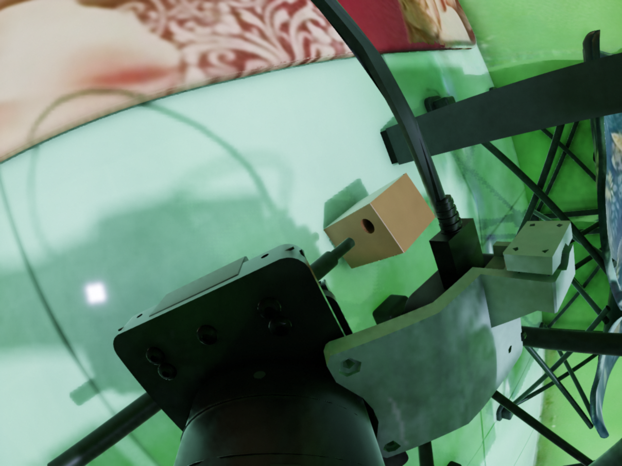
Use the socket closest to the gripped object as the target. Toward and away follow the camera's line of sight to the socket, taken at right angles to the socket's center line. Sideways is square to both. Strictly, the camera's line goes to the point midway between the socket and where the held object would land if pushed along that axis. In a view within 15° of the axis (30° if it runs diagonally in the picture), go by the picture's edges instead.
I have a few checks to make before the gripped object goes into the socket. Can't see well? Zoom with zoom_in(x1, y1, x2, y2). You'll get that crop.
zoom_in(300, 190, 400, 290)
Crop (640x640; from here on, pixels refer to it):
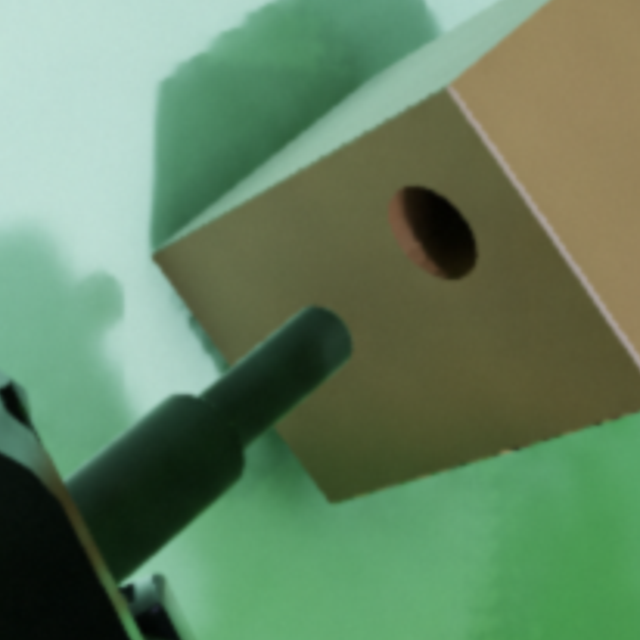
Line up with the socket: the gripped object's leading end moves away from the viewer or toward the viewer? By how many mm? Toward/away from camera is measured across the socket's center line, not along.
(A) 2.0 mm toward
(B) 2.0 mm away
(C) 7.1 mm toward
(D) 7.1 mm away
A
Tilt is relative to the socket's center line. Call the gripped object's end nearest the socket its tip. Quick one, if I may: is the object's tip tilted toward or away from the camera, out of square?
Away
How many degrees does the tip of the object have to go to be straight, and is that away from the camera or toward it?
6°, toward the camera
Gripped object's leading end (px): [328, 332]
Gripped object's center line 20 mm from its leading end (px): [219, 425]
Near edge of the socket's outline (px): [458, 209]
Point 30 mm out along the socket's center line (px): [269, 378]
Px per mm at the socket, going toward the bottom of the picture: 8.6
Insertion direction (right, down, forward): [0.69, -0.54, 0.49]
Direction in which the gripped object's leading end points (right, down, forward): [0.66, -0.48, 0.58]
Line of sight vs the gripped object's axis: 49 deg
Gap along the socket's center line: 18.9 mm
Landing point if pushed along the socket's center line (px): [427, 243]
